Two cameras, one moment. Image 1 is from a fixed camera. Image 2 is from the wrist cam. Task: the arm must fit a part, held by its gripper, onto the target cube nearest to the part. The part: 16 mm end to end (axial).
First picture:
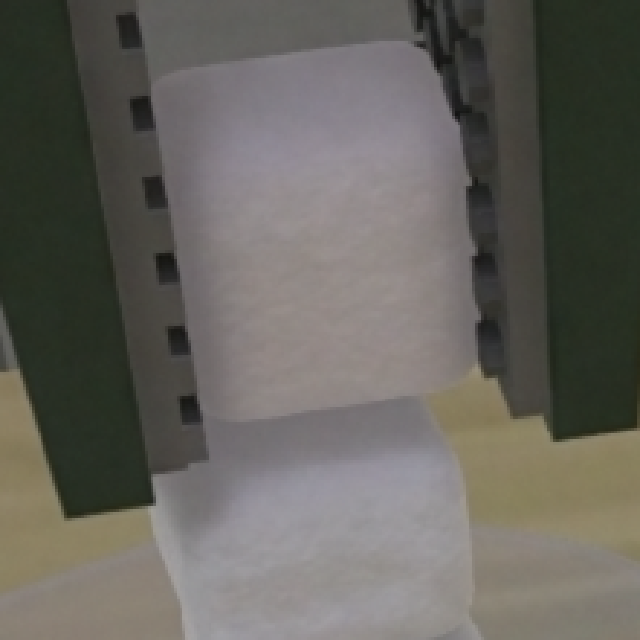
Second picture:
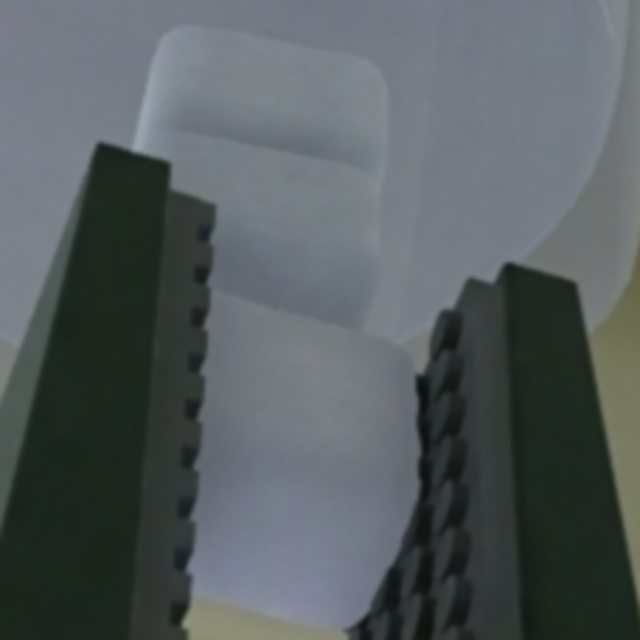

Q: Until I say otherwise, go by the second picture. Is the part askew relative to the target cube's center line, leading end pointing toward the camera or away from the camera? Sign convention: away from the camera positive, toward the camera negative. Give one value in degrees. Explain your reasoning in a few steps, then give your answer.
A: If it were straight, the part would be seen about 36° from end-on
It's seen about 37° from end-on
Its tail end leans 37 - 36 = 1° away from the camera, so its leading end points toward the camera
Answer: -1

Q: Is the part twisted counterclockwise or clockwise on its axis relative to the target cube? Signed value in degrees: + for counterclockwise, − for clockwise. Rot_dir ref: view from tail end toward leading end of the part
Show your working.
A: Across its leading end, its midline runs from (151, 342) to (389, 409)
Matched to the target cube, that would run from (148, 351) to (393, 401)
So it's rolled about 5° clockwise
Answer: -5

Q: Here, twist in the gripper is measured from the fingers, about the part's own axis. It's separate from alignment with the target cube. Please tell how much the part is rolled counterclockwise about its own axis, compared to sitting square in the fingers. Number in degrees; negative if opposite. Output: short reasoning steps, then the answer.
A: Across its leading end, its midline runs from (151, 342) to (389, 409)
Square in the fingers, that would run from (152, 342) to (389, 410)
So it's rolled about 1° counterclockwise
Answer: 1

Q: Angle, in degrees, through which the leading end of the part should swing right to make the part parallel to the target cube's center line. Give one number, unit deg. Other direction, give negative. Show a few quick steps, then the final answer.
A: Leading end at (271, 376)
10 mm back along its center line: (267, 477)
If it were straight, that would be at (268, 476)
The difference has a component of 1.4 px left
At about 16.75 px/mm, that's 1.4 / 16.75 = 0.1 mm
Its tail end leans asin(0.1 / 10) = 1° that way, so its leading end points right
Answer: -1
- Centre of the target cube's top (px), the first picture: (292, 413)
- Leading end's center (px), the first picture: (327, 360)
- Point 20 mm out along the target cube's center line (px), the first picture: (252, 85)
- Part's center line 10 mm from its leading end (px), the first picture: (309, 202)
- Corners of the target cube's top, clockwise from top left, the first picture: (133, 367), (386, 316), (460, 460), (189, 519)
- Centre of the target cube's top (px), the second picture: (233, 349)
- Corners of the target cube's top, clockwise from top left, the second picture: (143, 228), (379, 276), (320, 464), (93, 419)
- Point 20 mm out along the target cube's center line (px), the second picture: (225, 552)
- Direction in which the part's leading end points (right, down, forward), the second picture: [0.07, -0.57, 0.82]
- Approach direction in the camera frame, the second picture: [0.07, -0.56, 0.82]
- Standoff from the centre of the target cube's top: 2.7 mm
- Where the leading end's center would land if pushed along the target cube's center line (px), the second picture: (271, 351)
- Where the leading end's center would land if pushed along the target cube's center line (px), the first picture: (332, 400)
